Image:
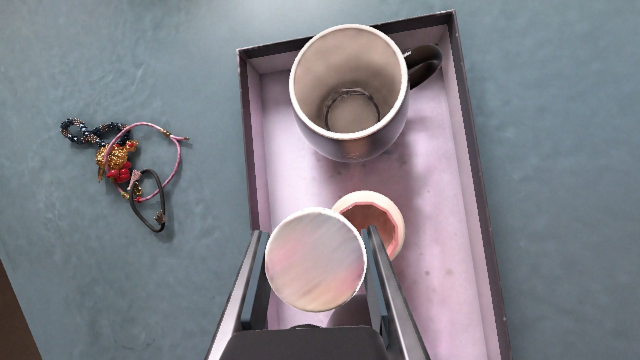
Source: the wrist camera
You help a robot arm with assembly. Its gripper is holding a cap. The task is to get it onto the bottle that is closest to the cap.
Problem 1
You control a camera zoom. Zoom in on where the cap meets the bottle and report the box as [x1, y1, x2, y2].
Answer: [220, 130, 450, 360]
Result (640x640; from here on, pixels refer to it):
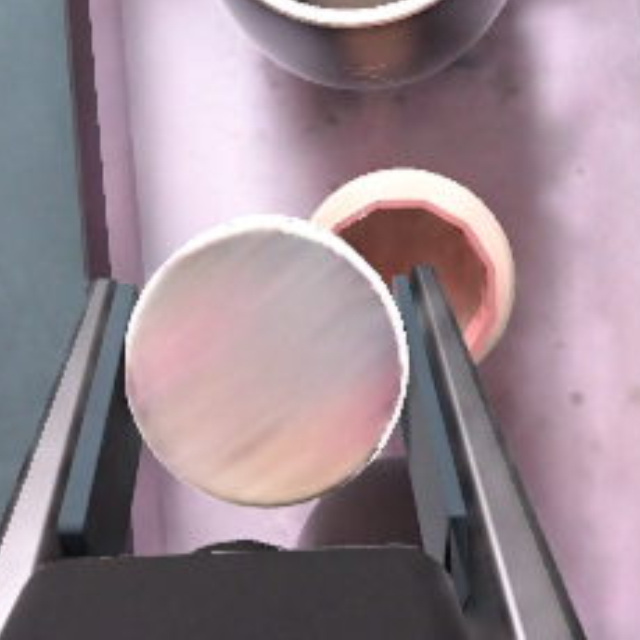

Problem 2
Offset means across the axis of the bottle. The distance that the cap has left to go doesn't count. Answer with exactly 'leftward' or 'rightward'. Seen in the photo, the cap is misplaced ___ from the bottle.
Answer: leftward

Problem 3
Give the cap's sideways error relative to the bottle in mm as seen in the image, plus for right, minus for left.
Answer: -22 mm

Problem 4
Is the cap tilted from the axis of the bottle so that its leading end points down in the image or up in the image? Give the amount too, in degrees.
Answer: 1° up

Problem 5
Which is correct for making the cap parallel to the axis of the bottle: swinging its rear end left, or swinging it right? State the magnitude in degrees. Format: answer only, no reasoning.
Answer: 9° left

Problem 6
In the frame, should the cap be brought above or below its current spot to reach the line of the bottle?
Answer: Above

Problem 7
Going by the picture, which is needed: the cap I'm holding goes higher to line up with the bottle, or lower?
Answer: higher
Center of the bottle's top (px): [402, 291]
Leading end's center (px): [267, 338]
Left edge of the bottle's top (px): [309, 289]
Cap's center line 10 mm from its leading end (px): [266, 351]
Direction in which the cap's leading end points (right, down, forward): [0.00, 0.05, 1.00]

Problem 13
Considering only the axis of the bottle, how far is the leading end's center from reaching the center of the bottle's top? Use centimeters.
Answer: Hard to tell from nearly end-on: about 1 to 2.6 cm. A side view would settle it.
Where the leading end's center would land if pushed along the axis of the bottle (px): [286, 319]
